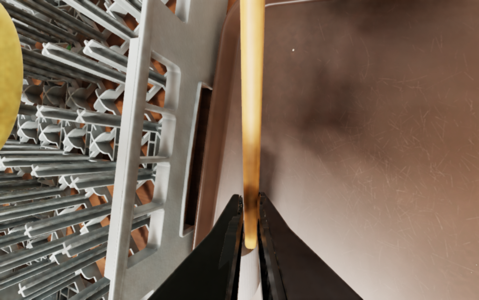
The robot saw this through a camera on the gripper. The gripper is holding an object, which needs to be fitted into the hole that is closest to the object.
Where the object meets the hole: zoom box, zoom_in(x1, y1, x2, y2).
zoom_in(210, 190, 310, 290)
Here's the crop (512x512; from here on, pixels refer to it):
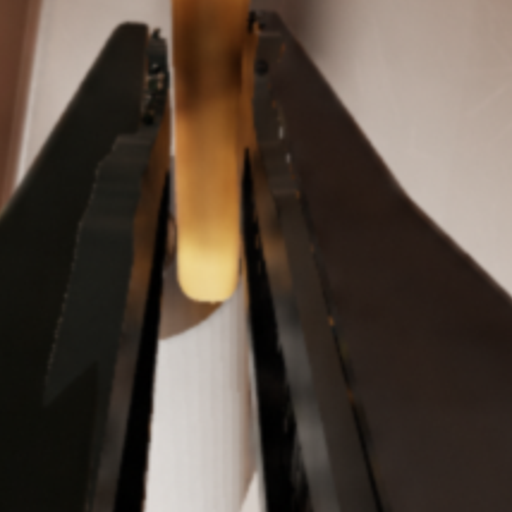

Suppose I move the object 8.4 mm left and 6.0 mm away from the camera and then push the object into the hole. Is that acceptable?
Yes. It's already straight, so go ahead.

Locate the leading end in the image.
[208, 278]

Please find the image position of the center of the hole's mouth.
[136, 238]

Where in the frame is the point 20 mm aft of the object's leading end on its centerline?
[209, 162]

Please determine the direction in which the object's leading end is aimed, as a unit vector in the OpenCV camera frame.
[0.02, 0.86, 0.51]

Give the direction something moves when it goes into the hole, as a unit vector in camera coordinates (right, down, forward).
[0.04, 0.87, 0.49]

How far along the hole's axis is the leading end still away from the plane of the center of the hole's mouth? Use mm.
0.1 mm

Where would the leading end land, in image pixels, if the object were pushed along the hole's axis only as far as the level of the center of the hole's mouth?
[208, 279]

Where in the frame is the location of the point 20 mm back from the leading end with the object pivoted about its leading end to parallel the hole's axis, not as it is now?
[205, 159]
